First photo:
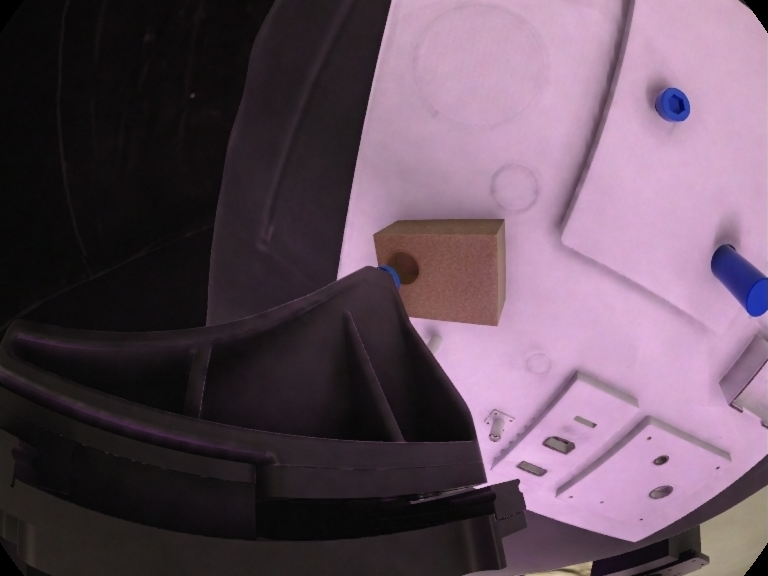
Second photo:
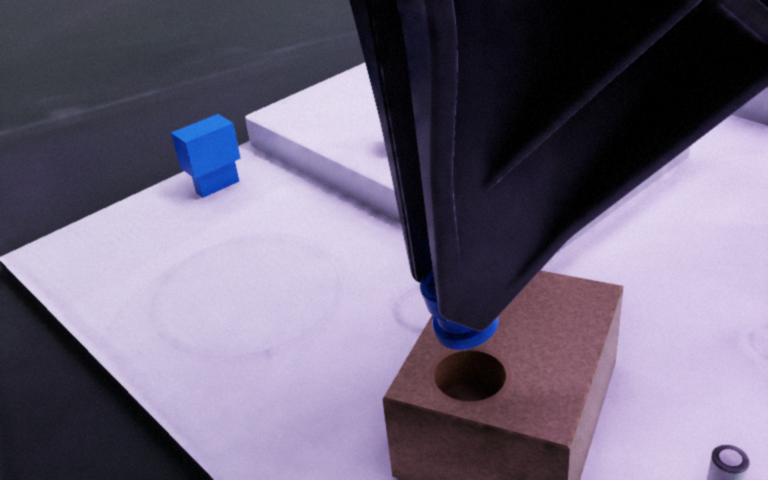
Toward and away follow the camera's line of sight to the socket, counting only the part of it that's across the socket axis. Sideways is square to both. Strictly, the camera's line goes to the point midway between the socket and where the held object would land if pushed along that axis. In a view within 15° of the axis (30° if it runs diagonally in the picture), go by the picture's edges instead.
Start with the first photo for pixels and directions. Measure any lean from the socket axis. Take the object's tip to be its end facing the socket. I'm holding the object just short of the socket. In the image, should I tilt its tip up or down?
Up
